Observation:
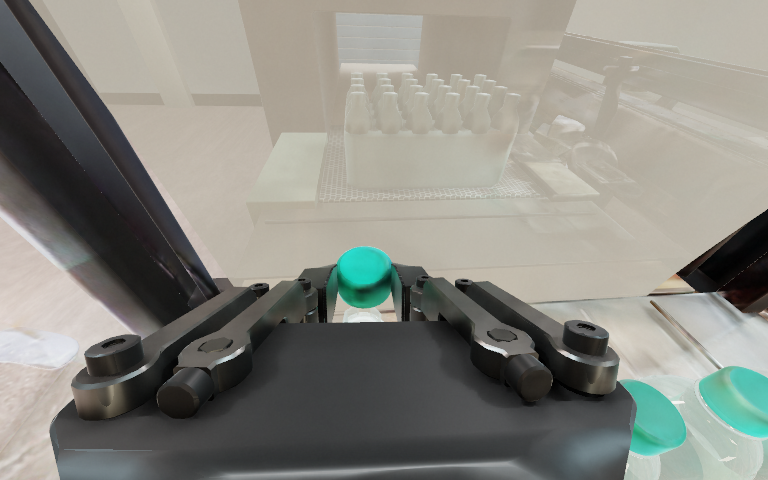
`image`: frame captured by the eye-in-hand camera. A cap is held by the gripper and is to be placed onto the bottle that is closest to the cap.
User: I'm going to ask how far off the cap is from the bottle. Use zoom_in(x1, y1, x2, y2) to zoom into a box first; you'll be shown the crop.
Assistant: zoom_in(310, 240, 420, 350)
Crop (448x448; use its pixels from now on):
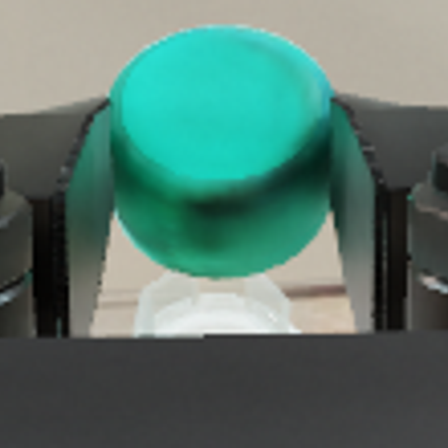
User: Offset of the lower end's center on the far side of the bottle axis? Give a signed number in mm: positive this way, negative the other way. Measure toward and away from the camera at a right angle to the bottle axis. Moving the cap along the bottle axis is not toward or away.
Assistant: 2.7
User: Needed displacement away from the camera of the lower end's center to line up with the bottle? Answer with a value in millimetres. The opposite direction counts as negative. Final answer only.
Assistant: -2.7
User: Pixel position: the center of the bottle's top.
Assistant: [212, 322]
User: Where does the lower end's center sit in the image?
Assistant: [222, 185]
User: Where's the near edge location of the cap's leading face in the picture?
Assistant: [226, 281]
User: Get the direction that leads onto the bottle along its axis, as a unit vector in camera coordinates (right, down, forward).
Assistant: [-0.03, 0.75, 0.66]
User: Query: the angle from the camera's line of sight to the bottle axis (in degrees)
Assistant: 32.8°
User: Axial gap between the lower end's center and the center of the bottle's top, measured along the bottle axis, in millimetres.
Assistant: 29.4 mm
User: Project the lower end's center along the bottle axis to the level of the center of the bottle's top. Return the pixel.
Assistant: [225, 306]
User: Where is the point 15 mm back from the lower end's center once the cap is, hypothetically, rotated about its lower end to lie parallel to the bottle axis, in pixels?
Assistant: [221, 111]
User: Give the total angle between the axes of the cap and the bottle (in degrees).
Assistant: 1.9°
